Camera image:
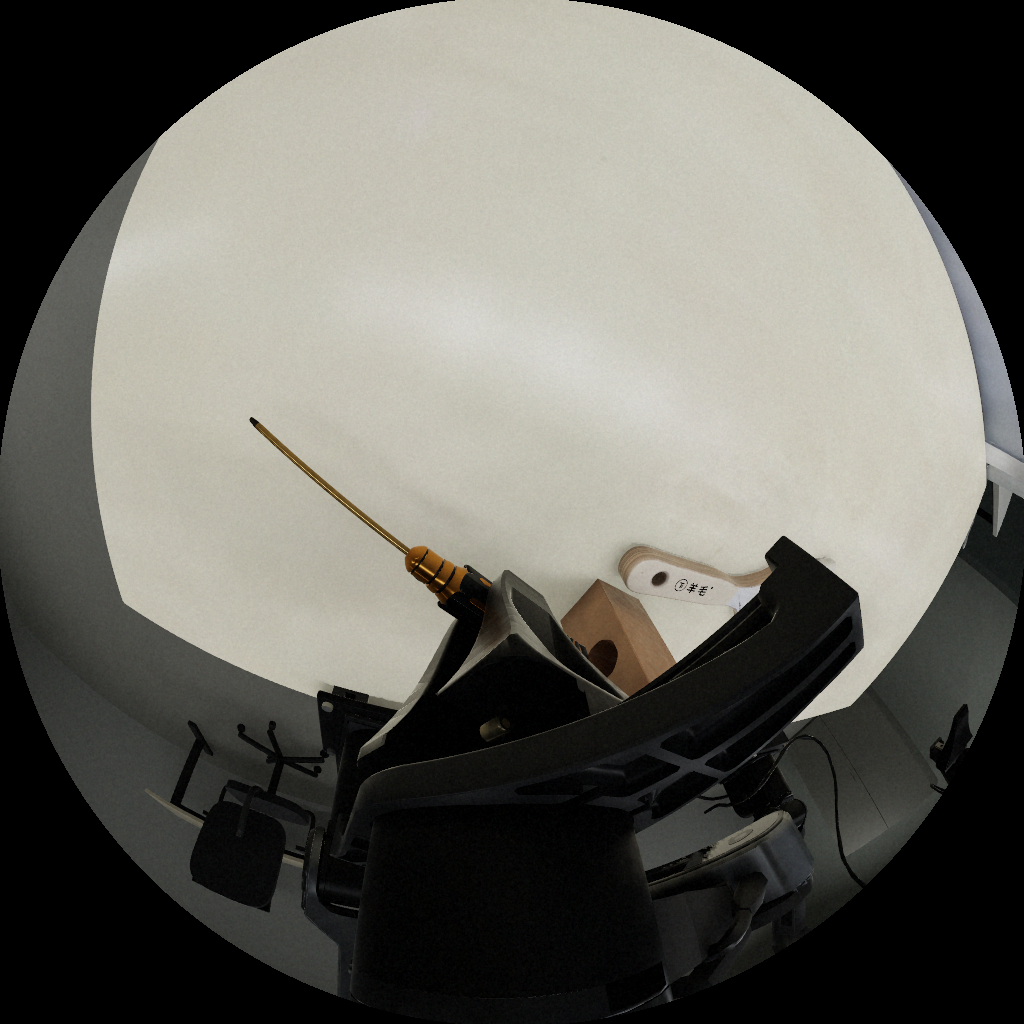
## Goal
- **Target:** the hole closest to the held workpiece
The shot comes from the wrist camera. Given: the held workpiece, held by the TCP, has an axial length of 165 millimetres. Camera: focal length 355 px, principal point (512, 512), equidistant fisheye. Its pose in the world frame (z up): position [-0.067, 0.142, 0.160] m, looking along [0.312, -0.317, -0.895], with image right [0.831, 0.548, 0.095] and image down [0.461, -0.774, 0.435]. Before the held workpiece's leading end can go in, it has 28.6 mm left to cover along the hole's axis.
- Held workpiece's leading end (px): (572, 664)
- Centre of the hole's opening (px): (600, 660)
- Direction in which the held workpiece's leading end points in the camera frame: [0.74, 0.62, 0.26]
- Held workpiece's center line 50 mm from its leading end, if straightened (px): (473, 628)
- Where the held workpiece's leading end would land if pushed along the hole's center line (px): (616, 678)
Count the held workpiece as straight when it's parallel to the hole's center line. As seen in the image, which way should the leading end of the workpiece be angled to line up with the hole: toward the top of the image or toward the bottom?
top
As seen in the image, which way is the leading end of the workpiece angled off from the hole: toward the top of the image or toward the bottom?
bottom
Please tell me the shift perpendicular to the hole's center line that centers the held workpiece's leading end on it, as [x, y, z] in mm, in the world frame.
[0.0, -5.0, -16.1]
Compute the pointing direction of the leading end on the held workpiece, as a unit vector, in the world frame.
[0.98, -0.15, 0.10]
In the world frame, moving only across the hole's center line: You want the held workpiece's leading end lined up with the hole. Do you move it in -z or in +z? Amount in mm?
-z, 16.1 mm
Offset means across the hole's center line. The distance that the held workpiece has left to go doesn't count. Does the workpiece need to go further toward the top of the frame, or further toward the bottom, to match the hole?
Further toward the top
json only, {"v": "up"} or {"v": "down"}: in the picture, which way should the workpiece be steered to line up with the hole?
{"v": "up"}
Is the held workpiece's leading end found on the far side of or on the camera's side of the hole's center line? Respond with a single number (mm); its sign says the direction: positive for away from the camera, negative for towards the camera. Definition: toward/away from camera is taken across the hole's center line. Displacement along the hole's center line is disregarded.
-15.7
